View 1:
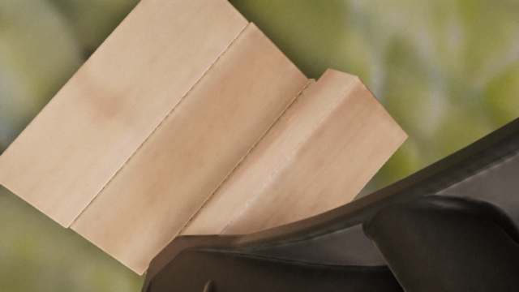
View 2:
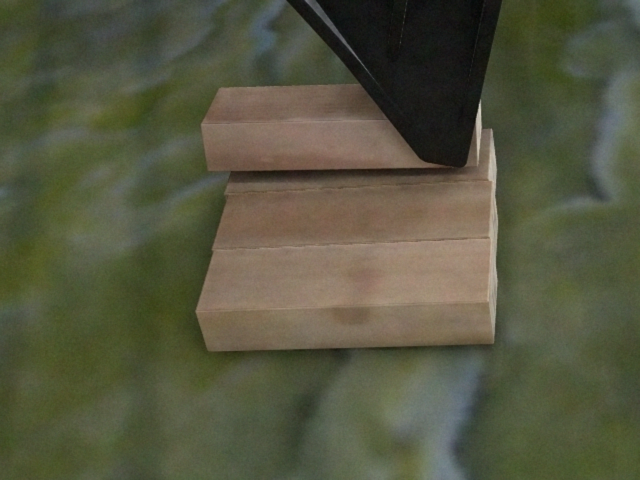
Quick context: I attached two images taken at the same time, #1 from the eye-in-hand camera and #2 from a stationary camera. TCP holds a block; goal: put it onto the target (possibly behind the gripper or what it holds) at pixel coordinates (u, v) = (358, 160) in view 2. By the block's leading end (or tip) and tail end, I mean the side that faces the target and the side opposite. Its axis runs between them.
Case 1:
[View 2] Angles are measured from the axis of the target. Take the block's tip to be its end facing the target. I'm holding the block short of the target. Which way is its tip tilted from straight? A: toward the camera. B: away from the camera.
A
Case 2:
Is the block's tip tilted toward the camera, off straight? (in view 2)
Yes.
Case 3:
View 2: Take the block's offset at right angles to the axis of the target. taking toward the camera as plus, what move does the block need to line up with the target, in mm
-0.9 mm
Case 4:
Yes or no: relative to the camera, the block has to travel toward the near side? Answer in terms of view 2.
No
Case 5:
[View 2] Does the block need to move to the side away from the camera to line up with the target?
Yes
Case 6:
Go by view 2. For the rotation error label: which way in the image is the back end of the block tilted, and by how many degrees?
Right, 5°
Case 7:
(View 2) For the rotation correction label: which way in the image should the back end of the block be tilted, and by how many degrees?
Left, 5°
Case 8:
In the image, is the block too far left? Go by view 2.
Yes
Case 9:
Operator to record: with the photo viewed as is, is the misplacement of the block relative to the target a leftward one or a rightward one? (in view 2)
Leftward
